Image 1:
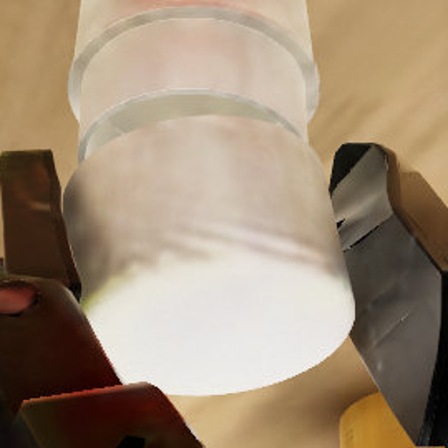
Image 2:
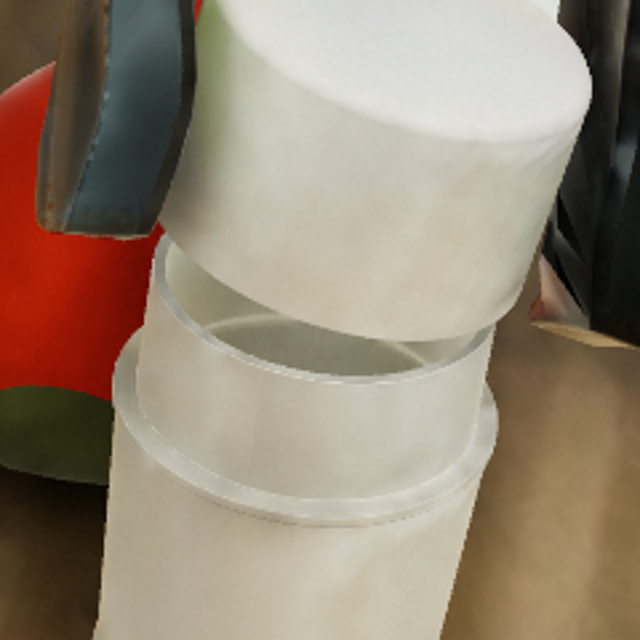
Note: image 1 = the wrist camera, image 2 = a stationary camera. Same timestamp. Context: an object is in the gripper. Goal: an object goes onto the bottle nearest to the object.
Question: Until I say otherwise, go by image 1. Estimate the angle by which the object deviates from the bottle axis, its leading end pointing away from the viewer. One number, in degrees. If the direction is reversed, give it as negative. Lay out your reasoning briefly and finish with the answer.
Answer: If it were straight, the object would be seen about 53° from end-on
It's seen about 56° from end-on
Its rear end leans 56 - 53 = 3° away from the viewer, so its leading end points toward the viewer
Answer: -3
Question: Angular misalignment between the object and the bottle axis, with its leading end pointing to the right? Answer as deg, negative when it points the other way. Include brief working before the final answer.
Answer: Leading end at [191, 196]
20 mm back along its center line: [216, 337]
If it were straight, that would be at [189, 334]
The difference has a component of 27.2 px to the right
At about 8.81 px/mm, that's 27.2 / 8.81 = 3.1 mm
Its rear end leans asin(3.1 / 20) = 9° that way, so its leading end points to the left
Answer: -9
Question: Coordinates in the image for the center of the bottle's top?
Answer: [190, 165]
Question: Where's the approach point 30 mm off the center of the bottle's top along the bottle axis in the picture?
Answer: [186, 371]
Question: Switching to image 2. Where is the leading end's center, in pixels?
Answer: [337, 223]
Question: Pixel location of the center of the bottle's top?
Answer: [327, 278]
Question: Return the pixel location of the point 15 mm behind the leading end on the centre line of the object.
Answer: [390, 71]
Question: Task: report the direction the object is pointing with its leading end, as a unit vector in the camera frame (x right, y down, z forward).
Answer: [-0.33, 0.81, 0.48]
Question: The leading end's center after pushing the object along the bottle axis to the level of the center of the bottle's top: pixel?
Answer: [329, 276]
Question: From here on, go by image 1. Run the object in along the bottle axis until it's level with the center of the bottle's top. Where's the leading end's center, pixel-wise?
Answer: [192, 163]
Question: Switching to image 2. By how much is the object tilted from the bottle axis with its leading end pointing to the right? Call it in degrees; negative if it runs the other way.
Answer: -9
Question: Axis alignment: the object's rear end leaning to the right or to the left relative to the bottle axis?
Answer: right
